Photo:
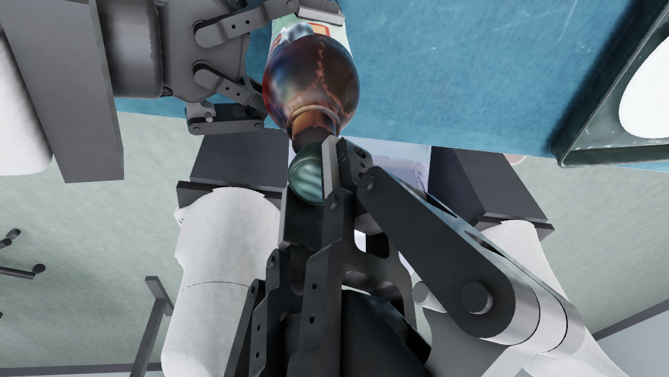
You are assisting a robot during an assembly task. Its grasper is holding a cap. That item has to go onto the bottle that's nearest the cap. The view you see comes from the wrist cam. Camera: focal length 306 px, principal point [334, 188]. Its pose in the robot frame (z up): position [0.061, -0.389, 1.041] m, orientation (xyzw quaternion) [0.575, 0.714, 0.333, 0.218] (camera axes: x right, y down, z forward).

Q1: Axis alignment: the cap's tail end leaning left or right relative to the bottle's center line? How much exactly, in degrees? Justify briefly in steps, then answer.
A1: Leading end at [322, 166]
10 mm back along its center line: [318, 176]
If it were straight, that would be at [323, 180]
The difference has a component of 5.6 px left
At about 2.03 px/mm, that's 5.6 / 2.03 = 2.8 mm
Its tail end leans asin(2.8 / 10) = 16° that way, so its leading end points right
=> 16° left

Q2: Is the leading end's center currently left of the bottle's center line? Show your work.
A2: Leading end at [322, 166], bottle at [314, 144]
Gap along the axis ≈ 19.1 mm
Pushed straight on, it lands at [321, 143]
Its miss has a component of 6.9 px right
Scale that way ≈ 1.79 px/mm
Offset = 6.9 / 1.79 = 3.9 mm
=> No

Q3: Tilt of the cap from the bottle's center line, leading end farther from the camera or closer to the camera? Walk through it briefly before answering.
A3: Leading end at [322, 166]
10 mm back along its center line: [318, 176]
If it were straight, that would be at [323, 180]
The difference has a component of 3.0 px closer to the camera
At about 1.44 px/mm, that's 3.0 / 1.44 = 2.1 mm
Its tail end leans asin(2.1 / 10) = 12° that way, so its leading end points farther from the camera
=> Farther

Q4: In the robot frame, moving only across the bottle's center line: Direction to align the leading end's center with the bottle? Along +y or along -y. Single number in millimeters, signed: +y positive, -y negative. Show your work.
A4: Move right ≈ -3.9 mm, along [-0.25, 0.97, 0.00]
Move farther from the camera ≈ 0.4 mm, along [0.97, 0.25, 0.00]
y: -3.9 × 0.97 + 0.4 × 0.25 = -3.7 mm
=> -3.7

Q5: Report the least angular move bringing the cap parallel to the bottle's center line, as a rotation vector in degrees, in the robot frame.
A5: [-19, 8, 0]

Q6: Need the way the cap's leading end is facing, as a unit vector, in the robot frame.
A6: [0.14, 0.32, -0.94]

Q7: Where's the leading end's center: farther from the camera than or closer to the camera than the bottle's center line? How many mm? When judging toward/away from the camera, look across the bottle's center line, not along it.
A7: 0.4 mm closer

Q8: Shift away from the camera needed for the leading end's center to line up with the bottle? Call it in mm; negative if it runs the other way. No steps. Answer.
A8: 0.4
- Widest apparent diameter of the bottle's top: 45 px
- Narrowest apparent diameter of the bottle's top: 36 px
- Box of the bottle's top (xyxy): [291, 125, 336, 161]
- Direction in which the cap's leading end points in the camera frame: [0.21, -0.55, 0.81]
